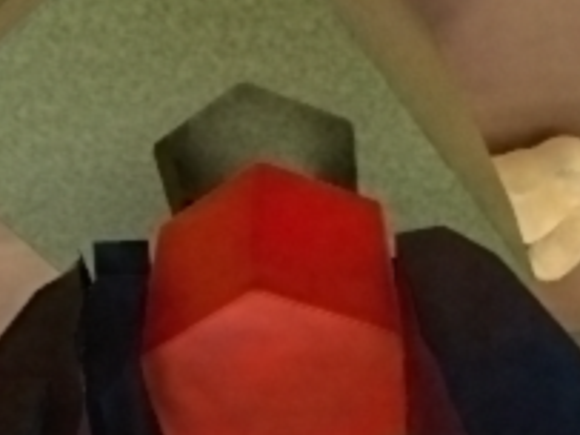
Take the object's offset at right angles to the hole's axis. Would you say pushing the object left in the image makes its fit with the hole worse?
No
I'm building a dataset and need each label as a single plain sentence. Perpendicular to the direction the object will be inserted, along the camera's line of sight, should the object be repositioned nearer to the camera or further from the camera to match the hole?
It should be repositioned further from the camera.
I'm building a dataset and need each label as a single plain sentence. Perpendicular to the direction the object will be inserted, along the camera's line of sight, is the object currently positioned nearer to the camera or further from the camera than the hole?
It is positioned nearer to the camera.
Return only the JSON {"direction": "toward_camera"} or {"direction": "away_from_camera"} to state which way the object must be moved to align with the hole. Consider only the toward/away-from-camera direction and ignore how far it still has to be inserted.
{"direction": "away_from_camera"}
